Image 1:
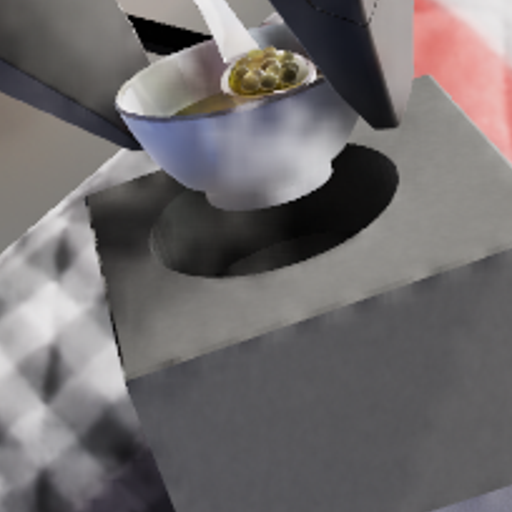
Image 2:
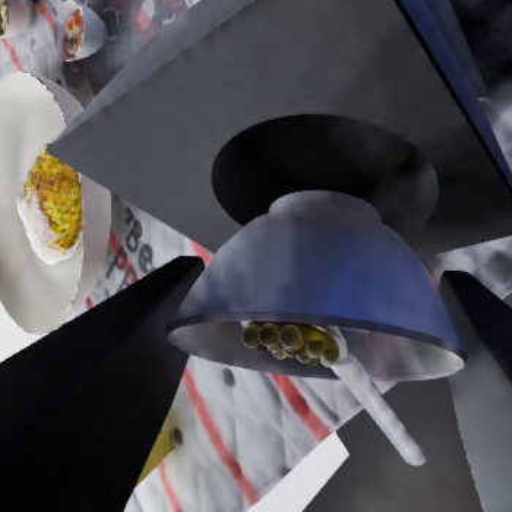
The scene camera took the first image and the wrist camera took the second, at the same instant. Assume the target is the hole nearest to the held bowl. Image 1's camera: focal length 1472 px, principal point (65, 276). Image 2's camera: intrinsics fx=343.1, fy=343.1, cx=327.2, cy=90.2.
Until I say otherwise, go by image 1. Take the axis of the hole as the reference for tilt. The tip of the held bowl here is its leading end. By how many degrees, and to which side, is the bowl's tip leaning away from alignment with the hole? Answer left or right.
3 degrees, left
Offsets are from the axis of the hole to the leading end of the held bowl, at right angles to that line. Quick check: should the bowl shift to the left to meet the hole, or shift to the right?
It should shift to the left.
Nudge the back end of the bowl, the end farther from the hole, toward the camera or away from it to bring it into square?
Toward the camera
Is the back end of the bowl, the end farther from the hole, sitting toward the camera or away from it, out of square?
Away from it
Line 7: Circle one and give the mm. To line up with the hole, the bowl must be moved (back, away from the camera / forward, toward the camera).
Forward, toward the camera, 2.3 mm
